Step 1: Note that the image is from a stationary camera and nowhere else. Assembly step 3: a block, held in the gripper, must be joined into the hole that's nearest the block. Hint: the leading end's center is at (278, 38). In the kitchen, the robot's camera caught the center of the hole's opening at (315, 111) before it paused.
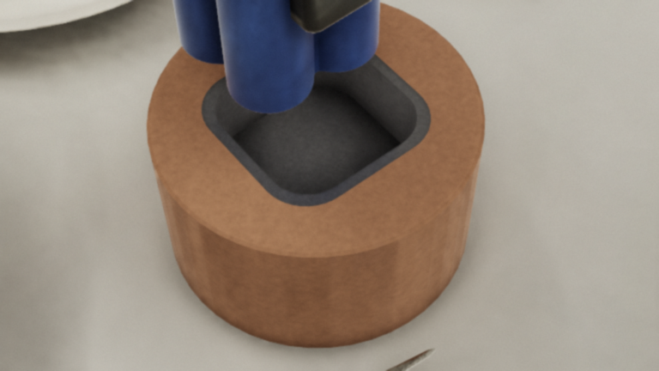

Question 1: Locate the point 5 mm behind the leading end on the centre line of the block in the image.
(277, 22)

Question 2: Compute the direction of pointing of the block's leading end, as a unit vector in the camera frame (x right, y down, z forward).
[0.01, 0.59, 0.81]

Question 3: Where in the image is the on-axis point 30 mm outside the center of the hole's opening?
(312, 17)

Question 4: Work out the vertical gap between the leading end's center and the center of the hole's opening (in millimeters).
15.0 mm

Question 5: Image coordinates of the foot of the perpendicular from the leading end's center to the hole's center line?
(314, 67)

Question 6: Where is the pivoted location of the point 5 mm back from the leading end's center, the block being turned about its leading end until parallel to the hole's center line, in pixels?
(277, 22)

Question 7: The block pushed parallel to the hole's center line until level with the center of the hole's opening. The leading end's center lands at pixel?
(281, 83)

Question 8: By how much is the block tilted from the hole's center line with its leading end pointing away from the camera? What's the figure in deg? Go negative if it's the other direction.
-1

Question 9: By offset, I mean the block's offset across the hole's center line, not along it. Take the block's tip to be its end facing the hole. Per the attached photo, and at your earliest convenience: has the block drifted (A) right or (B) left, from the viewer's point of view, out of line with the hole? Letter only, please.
B

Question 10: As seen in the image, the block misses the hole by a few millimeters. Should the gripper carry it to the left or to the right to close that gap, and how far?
To the right, 7.3 mm

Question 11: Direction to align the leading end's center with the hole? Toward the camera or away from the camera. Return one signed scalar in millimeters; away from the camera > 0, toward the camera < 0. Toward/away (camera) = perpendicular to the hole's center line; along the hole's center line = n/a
-8.8
